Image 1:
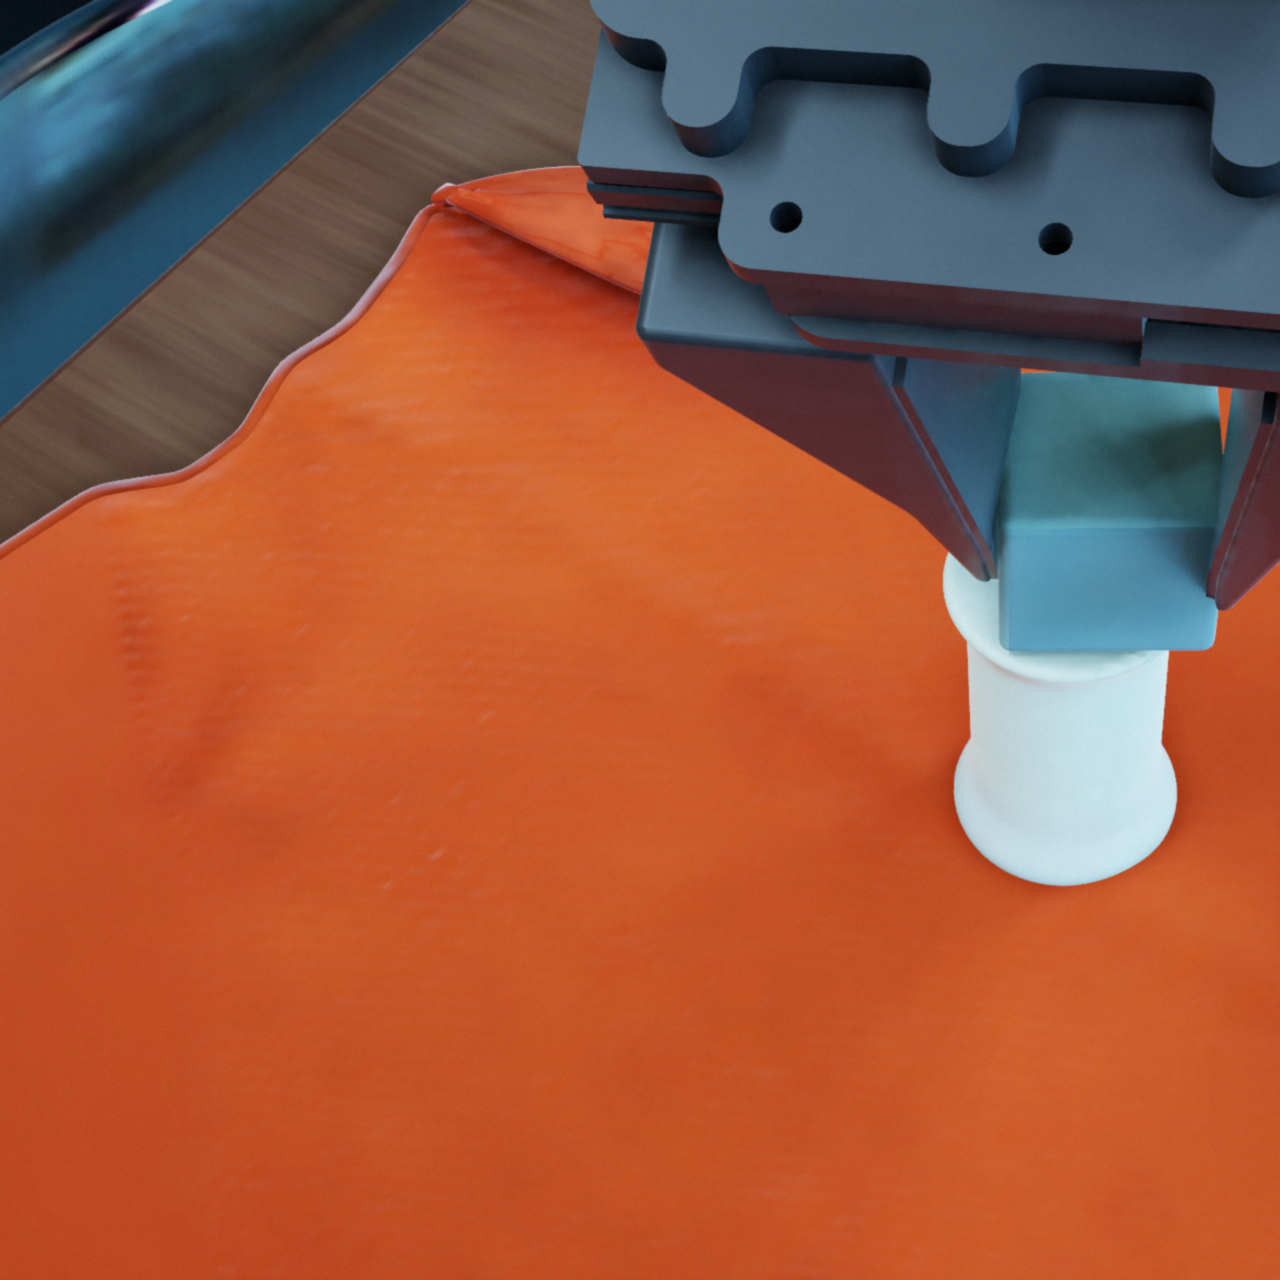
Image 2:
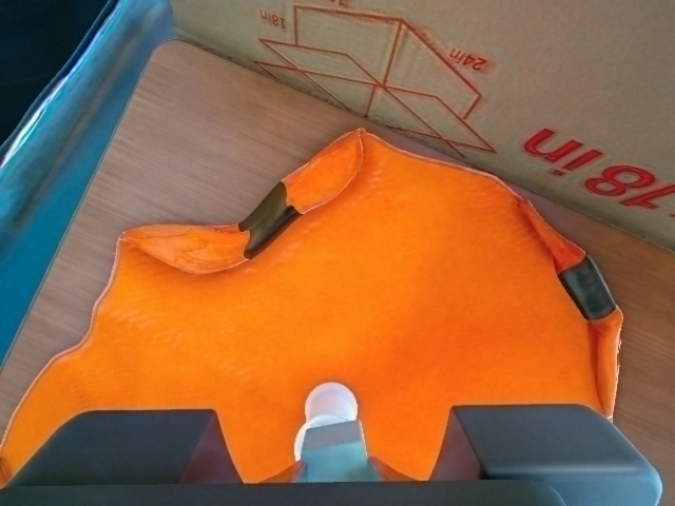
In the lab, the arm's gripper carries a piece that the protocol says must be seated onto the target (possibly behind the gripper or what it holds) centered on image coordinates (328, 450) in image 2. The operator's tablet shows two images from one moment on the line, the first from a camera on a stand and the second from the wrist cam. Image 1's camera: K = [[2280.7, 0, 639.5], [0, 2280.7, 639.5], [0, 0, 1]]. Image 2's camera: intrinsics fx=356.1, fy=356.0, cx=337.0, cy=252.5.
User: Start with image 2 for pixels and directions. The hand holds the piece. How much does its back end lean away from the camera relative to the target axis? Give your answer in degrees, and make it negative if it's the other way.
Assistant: -1
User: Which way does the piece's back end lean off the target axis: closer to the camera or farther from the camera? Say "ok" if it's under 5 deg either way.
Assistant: ok
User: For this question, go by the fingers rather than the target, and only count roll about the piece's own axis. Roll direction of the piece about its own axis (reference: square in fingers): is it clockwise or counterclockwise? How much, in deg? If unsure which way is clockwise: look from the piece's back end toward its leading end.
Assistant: counterclockwise, 9 deg
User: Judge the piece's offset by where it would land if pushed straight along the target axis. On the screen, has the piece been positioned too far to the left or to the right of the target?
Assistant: It has been positioned too far to the right.
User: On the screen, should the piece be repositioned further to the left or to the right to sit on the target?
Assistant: It should be repositioned further to the left.
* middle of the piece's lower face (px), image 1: [1102, 575]
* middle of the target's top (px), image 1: [1069, 573]
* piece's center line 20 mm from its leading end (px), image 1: [1108, 461]
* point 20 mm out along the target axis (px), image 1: [1072, 462]
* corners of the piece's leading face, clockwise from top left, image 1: [998, 500], [1203, 497], [1214, 655], [998, 655]
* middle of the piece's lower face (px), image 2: [337, 450]
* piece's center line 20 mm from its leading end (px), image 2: [337, 475]
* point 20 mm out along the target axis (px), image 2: [326, 475]
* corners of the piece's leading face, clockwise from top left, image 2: [305, 427], [360, 417], [370, 473], [314, 484]
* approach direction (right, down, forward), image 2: [0.00, 0.07, 1.00]
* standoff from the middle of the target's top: 0.5 mm
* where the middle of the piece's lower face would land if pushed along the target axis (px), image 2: [337, 450]
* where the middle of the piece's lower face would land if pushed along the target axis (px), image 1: [1102, 577]
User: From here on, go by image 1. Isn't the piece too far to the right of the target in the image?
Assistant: Yes
